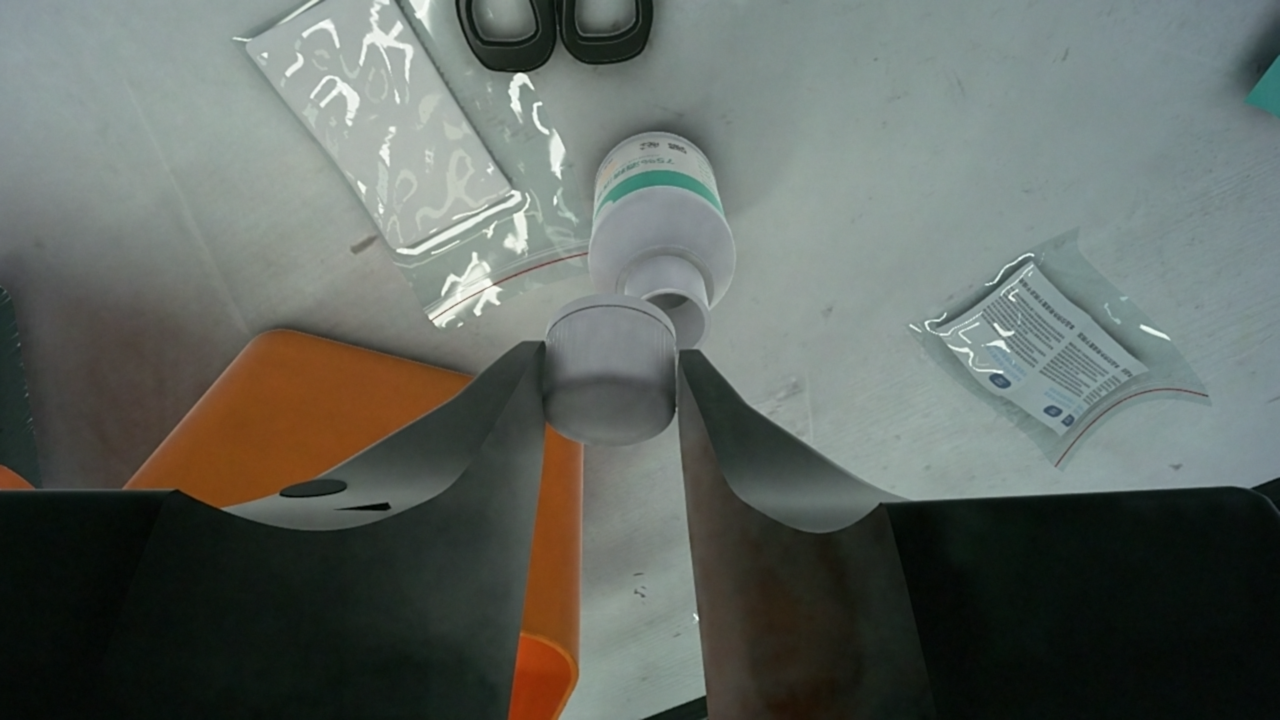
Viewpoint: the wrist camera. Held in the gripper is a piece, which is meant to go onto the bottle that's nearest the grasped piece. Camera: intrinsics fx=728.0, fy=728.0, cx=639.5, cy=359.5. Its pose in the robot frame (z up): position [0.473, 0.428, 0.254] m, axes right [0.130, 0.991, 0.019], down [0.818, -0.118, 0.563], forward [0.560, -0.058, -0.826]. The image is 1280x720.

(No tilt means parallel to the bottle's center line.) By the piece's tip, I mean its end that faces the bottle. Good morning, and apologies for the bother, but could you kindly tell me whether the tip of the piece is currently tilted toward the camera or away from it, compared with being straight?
Toward
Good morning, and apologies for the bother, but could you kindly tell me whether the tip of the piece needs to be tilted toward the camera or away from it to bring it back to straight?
Away
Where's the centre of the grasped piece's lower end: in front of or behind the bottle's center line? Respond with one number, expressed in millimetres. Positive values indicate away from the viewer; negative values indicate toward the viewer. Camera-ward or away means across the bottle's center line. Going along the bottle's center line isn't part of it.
-16.3
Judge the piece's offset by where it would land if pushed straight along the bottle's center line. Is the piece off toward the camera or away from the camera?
toward the camera
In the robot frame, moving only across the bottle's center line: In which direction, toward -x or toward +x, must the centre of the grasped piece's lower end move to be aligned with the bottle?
+x
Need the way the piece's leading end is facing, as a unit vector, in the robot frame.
[-0.29, 0.05, -0.96]
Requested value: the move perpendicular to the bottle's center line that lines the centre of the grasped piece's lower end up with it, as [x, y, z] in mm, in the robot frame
[17.5, 12.2, 0.0]
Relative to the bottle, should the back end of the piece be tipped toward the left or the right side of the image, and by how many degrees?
Toward the right side, 1.6 degrees
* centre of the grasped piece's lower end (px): (611, 337)
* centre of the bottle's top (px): (668, 325)
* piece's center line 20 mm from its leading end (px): (608, 413)
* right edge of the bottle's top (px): (711, 323)
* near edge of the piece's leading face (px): (606, 292)
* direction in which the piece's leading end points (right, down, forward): [0.00, -0.78, 0.62]
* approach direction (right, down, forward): [-0.02, -0.56, 0.83]
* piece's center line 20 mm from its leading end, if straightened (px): (609, 392)
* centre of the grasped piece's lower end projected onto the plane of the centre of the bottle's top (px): (612, 272)
